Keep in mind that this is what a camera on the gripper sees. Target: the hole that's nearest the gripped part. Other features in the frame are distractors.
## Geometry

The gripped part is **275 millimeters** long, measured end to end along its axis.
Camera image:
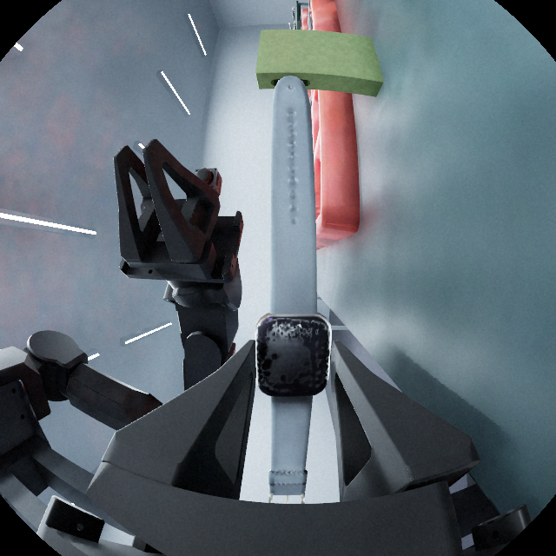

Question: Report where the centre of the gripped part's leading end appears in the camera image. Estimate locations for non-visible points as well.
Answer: [290, 76]
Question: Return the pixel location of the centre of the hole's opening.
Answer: [290, 82]
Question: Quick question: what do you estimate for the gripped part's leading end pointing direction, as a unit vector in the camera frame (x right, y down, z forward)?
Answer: [0.00, -1.00, -0.03]
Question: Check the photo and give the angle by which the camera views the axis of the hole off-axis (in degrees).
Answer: 46°
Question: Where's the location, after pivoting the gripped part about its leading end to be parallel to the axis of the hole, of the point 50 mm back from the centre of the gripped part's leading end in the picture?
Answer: [289, 145]
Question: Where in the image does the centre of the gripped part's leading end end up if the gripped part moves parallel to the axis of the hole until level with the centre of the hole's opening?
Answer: [290, 70]
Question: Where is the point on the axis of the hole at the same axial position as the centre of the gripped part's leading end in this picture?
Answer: [290, 88]
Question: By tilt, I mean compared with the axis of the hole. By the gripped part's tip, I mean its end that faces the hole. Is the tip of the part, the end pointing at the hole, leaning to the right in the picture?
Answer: No
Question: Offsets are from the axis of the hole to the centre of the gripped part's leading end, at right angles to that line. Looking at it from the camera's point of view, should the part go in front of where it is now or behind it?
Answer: behind
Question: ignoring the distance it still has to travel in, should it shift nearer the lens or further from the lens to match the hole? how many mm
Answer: further from the lens, 11.2 mm
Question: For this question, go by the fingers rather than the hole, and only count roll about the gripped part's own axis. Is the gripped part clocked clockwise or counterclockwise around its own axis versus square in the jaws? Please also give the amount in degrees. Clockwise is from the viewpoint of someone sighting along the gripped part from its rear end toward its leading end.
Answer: clockwise, 3°
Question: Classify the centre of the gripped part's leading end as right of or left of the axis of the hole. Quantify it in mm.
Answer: left, 0.2 mm
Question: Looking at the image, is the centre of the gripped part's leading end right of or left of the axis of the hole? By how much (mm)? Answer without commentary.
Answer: left, 0.2 mm
